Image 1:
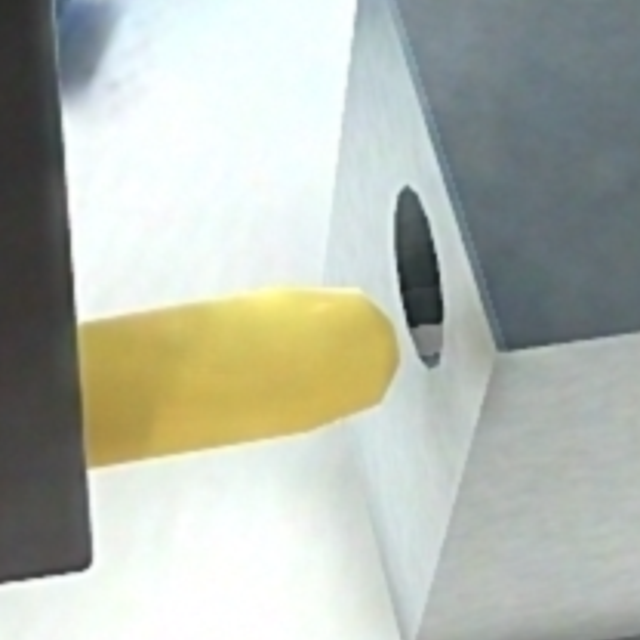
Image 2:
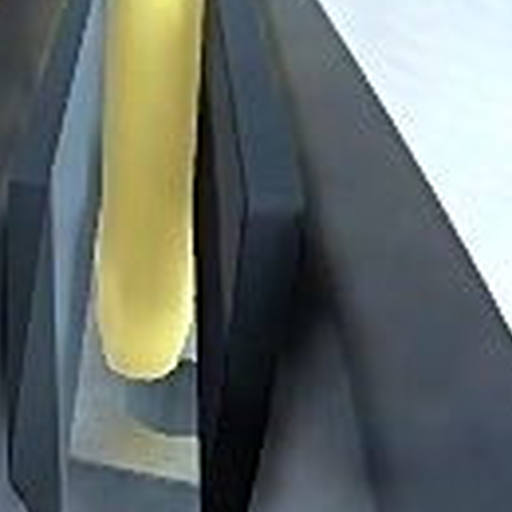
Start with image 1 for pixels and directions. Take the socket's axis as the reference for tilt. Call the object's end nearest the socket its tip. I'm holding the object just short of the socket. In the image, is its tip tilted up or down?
Up
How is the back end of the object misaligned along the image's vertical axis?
Tilted down
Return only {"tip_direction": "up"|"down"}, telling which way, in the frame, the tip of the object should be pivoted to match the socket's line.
{"tip_direction": "down"}
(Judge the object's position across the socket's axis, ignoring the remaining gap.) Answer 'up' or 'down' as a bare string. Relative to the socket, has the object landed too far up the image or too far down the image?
down
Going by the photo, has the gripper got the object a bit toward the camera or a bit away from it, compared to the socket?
A bit toward the camera, 2.4 mm.
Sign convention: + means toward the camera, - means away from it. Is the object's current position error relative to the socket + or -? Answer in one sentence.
The error is +.
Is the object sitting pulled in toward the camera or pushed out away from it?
Pulled in toward the camera, 2.4 mm.
